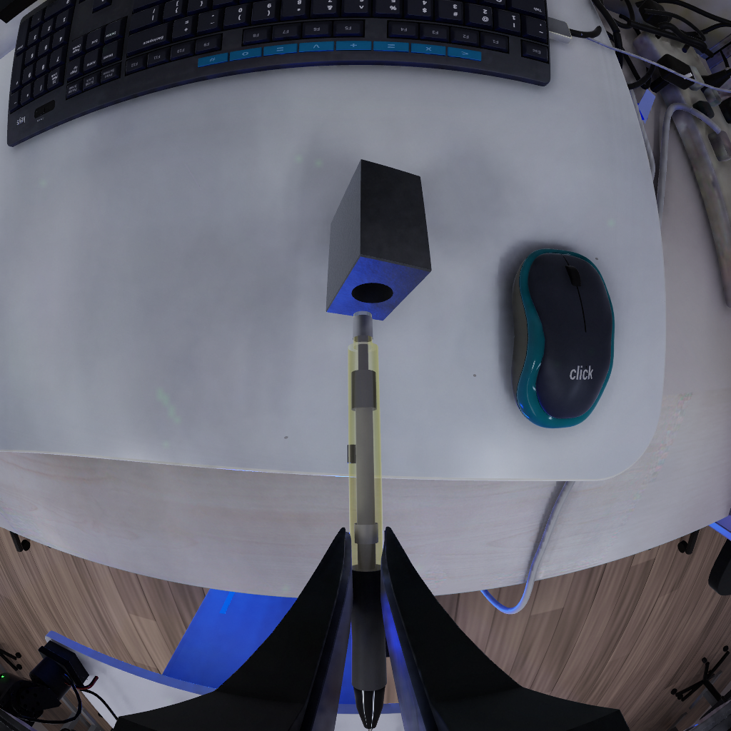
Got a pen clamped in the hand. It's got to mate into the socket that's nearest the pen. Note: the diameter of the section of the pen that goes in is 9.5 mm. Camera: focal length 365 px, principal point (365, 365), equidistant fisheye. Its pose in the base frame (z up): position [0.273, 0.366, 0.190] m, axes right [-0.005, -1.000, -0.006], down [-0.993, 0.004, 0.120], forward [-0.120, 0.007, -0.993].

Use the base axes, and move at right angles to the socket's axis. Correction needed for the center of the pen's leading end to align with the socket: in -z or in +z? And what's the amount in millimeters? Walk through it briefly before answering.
Move right ≈ 3.2 mm, along [0.00, -1.00, 0.00]
Move away from the camera ≈ -2.4 mm, along [-0.42, 0.00, -0.91]
z: 3.2 × 0.0 + -2.4 × -0.91 = 2.2 mm
So: +z, 2.2 mm
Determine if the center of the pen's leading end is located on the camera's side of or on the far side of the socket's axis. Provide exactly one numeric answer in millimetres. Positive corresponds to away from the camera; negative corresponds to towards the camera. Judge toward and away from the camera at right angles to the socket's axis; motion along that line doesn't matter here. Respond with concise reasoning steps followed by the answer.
Leading end at (362, 315), socket at (372, 293)
Gap along the axis ≈ 6.7 mm
Pushed straight in, it lands at (362, 297)
Its miss has a component of 3.6 px away from the camera
Scale that way ≈ 1.46 px/mm
Offset = 3.6 / 1.46 = 2.5 mm
So: 2.5
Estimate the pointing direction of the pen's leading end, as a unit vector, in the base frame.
[0.91, 0.02, -0.42]
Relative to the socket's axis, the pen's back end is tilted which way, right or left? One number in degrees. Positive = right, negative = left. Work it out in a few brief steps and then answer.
Leading end at (362, 315)
50 mm back along its center line: (365, 473)
If it were straight, that would be at (362, 473)
The difference has a component of 2.8 px right
At about 3.46 px/mm, that's 2.8 / 3.46 = 0.8 mm
Its back end leans asin(0.8 / 50) = 1° that way, so its leading end points left
So: 1
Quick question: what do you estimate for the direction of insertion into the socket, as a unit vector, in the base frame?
[0.91, 0.00, -0.42]
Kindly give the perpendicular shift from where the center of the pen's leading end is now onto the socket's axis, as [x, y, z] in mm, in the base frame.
[1.0, -3.2, 2.2]
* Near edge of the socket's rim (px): (372, 282)
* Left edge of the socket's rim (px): (351, 293)
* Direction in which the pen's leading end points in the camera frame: [-0.02, -0.95, 0.31]
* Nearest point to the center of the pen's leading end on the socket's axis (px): (372, 311)
